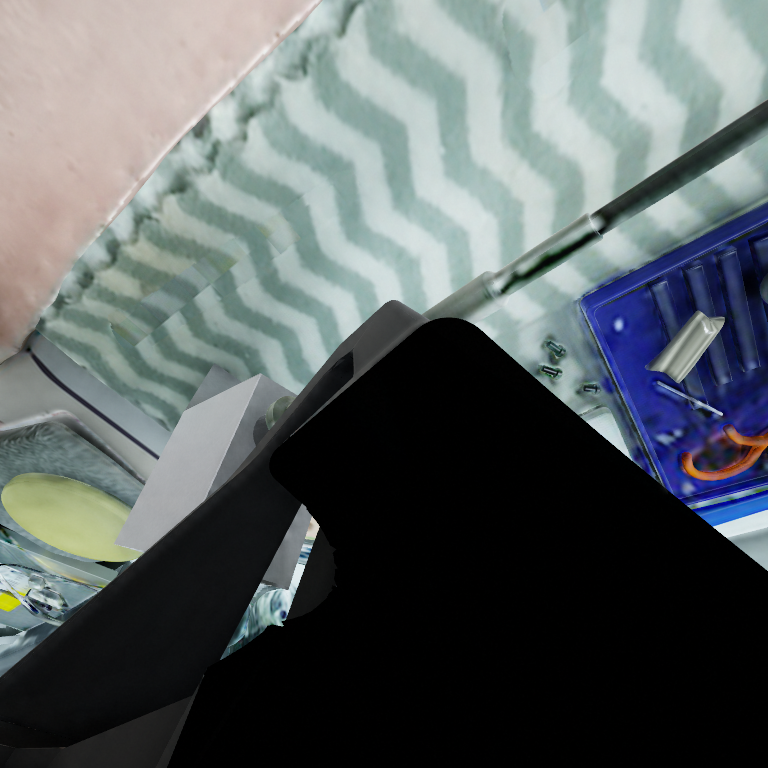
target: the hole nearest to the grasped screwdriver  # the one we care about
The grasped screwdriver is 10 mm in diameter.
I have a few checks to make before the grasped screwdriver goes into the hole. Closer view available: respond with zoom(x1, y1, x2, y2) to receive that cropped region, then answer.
zoom(220, 380, 330, 490)
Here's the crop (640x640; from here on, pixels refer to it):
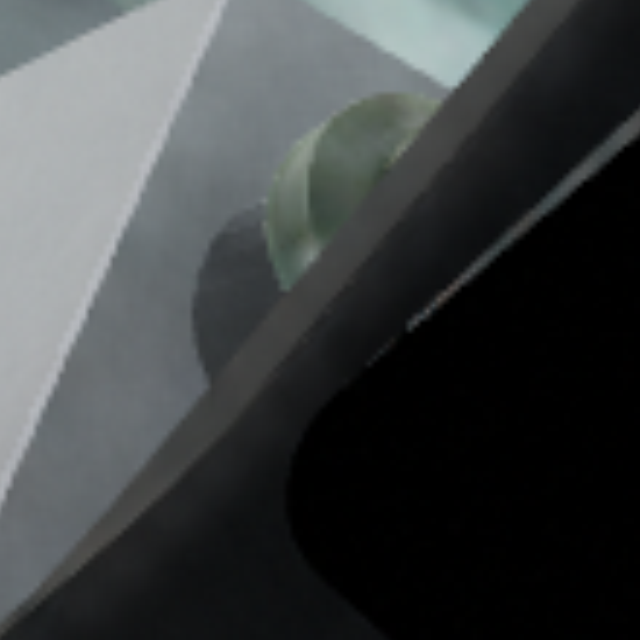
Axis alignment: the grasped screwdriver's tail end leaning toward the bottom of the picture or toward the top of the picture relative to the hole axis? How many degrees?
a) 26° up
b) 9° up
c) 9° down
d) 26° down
b
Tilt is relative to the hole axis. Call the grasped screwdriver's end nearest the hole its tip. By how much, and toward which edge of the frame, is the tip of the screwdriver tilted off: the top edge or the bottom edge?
9° toward the bottom edge
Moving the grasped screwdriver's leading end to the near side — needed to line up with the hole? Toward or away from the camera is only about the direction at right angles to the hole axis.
No
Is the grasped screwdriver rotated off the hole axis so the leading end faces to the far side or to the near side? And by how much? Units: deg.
3° to the near side
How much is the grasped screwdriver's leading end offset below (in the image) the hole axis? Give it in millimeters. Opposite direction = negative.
-2.4
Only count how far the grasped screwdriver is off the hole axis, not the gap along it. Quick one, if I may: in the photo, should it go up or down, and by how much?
Down, 2.4 mm
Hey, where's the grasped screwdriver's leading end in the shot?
(370, 244)
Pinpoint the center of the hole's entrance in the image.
(319, 318)
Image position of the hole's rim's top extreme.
(284, 187)
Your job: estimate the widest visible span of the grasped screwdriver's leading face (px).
252
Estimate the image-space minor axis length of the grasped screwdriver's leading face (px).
210
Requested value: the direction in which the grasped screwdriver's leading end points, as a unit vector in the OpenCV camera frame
[-0.66, 0.38, 0.65]
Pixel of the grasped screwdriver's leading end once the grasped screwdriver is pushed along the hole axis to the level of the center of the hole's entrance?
(286, 269)
